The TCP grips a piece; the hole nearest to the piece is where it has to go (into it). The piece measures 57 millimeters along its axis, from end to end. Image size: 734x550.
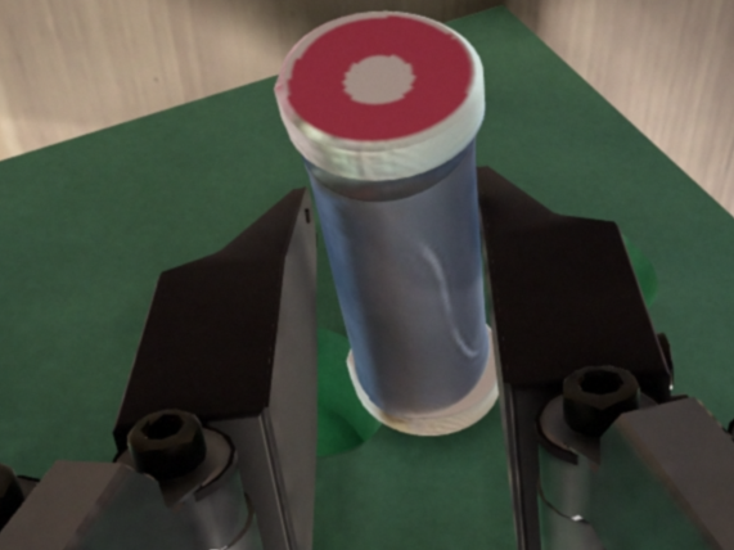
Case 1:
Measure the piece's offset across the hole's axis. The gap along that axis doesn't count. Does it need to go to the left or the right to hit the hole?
left
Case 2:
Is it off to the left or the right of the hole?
right
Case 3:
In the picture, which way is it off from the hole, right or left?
right
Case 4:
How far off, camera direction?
2 mm too close to the camera.
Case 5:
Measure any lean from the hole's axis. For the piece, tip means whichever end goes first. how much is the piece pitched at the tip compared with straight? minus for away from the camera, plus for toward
-6°
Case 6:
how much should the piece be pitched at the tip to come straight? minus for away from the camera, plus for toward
+6°
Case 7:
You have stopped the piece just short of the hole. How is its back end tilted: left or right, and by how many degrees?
Left, 10°
